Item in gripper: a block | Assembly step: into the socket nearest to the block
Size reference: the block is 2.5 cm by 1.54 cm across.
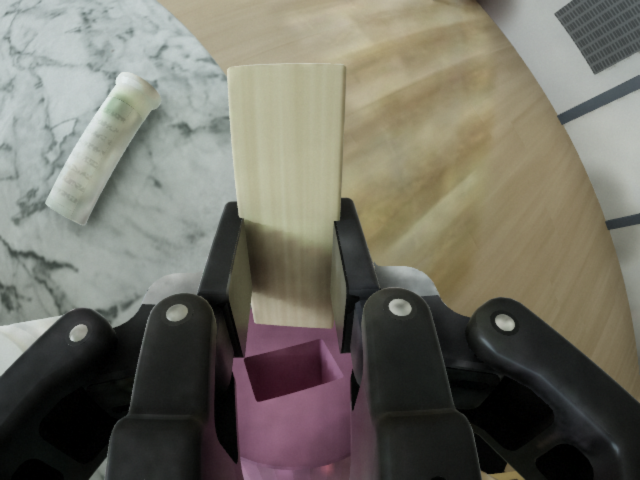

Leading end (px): (295, 310)
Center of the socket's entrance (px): (291, 368)
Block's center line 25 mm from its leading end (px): (293, 246)
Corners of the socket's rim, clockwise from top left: (243, 358), (321, 338), (344, 377), (256, 402)
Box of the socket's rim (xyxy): [243, 338, 344, 402]
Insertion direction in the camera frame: [-0.01, 0.88, 0.47]
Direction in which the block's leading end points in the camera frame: [-0.02, 0.85, 0.53]
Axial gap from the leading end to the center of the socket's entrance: 0.0143 m
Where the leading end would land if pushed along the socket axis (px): (297, 340)

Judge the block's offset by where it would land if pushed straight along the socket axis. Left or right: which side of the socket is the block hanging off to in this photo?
right

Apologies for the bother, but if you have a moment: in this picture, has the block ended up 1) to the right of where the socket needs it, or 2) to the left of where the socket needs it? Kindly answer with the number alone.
1

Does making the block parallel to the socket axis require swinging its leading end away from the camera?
No

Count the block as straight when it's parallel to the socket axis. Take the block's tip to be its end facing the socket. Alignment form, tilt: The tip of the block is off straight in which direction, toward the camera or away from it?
The tip is off straight by 3.9° away from the camera.

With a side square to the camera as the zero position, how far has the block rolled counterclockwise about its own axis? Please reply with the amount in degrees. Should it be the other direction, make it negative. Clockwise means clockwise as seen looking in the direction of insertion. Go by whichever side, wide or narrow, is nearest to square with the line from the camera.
-8.3

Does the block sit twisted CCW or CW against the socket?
It sits twisted 25.0° CW.

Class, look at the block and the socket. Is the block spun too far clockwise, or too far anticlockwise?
clockwise

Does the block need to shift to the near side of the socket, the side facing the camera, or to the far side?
near

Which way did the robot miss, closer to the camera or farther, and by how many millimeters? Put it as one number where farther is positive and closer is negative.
+12.7 mm
